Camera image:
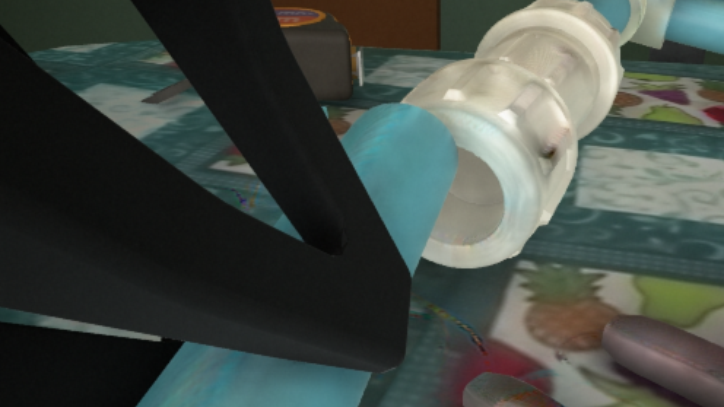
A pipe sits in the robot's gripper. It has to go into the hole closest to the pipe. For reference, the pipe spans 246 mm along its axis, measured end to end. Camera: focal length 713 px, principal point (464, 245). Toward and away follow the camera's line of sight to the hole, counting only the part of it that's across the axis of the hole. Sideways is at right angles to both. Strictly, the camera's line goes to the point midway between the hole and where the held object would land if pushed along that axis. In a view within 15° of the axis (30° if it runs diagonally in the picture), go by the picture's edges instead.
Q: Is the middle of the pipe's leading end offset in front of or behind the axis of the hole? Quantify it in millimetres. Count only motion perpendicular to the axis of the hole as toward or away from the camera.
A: 3.2 mm in front
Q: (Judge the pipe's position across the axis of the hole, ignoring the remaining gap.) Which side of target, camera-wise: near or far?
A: Near.
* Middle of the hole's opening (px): (448, 196)
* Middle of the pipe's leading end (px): (403, 153)
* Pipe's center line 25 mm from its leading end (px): (362, 223)
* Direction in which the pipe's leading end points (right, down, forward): [0.19, -0.55, 0.81]
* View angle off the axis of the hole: 34°
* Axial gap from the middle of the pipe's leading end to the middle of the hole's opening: 4.2 mm
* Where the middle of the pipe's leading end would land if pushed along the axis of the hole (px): (412, 144)
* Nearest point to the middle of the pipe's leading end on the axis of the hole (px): (440, 206)
